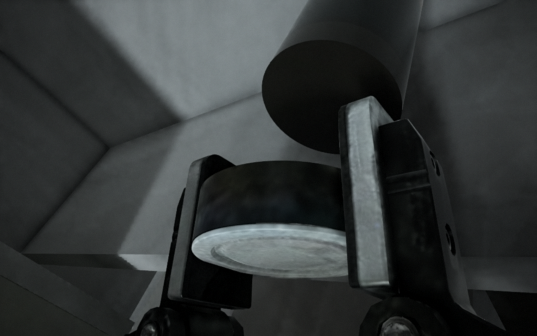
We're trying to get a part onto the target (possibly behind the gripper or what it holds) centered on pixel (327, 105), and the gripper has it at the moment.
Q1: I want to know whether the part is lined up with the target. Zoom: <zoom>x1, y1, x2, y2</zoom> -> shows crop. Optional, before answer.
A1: <zoom>130, 0, 460, 330</zoom>
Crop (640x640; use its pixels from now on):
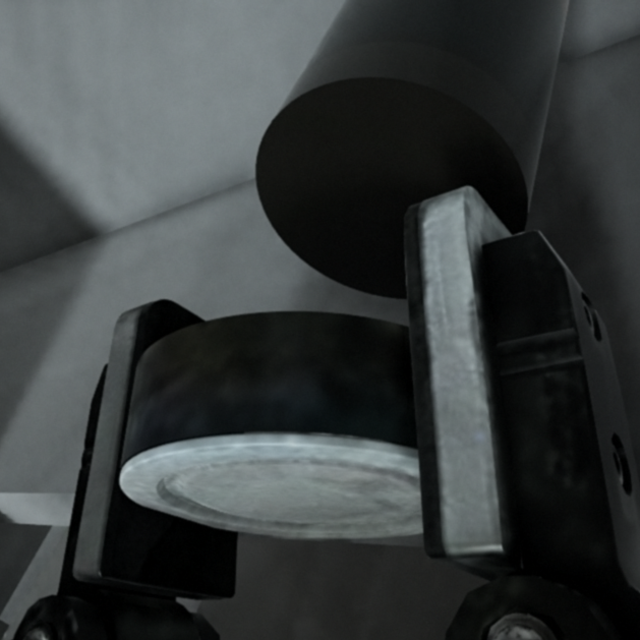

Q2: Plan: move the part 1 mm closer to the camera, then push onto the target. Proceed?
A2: No. Swing the part's rear end 18° left and 9° closer to the camera, pivoting on its leading end. Then make that move, and slide it straight on.

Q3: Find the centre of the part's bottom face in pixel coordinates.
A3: [306, 393]

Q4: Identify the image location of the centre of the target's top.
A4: [383, 203]

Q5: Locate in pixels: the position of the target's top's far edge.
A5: [349, 288]

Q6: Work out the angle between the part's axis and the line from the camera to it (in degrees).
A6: 68°

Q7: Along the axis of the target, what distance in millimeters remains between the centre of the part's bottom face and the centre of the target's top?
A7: 35 mm

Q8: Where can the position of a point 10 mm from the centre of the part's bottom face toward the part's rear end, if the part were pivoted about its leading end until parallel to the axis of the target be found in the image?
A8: [278, 464]

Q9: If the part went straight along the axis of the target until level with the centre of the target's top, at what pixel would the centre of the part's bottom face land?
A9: [379, 207]
